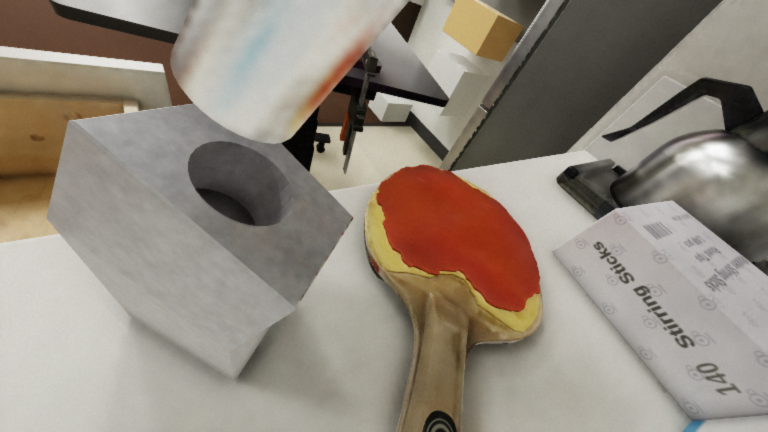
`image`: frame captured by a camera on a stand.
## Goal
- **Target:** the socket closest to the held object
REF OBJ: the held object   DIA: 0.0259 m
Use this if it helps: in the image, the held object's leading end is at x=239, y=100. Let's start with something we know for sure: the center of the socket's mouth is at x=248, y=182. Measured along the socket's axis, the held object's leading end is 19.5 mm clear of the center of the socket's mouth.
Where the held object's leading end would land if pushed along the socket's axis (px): x=204, y=154
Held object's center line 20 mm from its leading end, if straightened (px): x=288, y=23
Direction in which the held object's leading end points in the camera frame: [-0.72, 0.51, 0.46]
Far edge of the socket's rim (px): x=263, y=155
